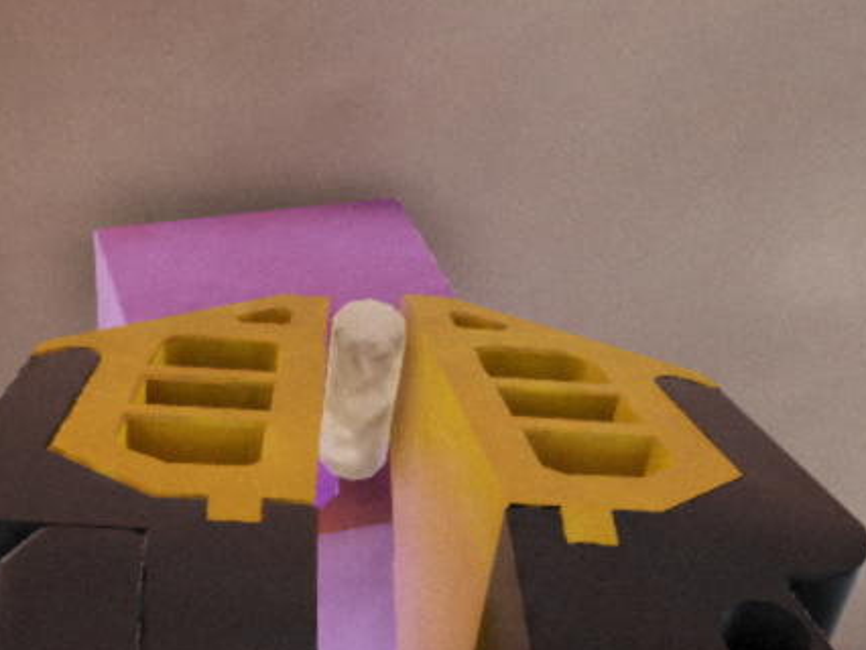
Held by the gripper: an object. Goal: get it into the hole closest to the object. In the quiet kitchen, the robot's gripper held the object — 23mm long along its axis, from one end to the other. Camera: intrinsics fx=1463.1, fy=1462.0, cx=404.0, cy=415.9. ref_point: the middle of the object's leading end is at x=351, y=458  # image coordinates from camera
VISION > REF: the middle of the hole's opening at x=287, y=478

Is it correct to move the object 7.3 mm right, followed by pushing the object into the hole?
No. That move goes the wrong way. Tilt the object's rear end 8 degrees to the far side, pivoting on its leading end. Move the object 7.3 mm left. Then guide it straight in.
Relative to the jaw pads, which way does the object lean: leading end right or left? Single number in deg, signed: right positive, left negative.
0
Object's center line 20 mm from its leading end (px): x=367, y=339
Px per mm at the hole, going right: 8.5
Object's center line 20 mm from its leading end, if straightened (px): x=366, y=321
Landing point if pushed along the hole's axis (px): x=348, y=486
